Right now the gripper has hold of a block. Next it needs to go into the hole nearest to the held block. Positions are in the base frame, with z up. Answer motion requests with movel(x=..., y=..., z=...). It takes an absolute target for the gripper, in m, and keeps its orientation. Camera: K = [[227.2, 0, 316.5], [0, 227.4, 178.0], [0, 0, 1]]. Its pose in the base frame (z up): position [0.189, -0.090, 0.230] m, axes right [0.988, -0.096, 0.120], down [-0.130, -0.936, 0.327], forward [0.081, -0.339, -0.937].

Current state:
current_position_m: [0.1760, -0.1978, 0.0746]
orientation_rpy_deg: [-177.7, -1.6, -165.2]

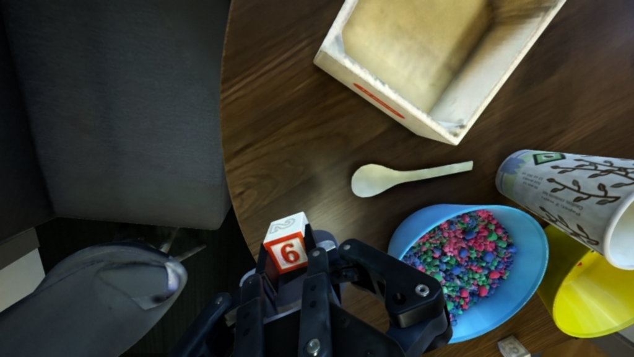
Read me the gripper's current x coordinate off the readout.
0.1760 m

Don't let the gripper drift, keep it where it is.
movel(x=0.1760, y=-0.1978, z=0.0746)
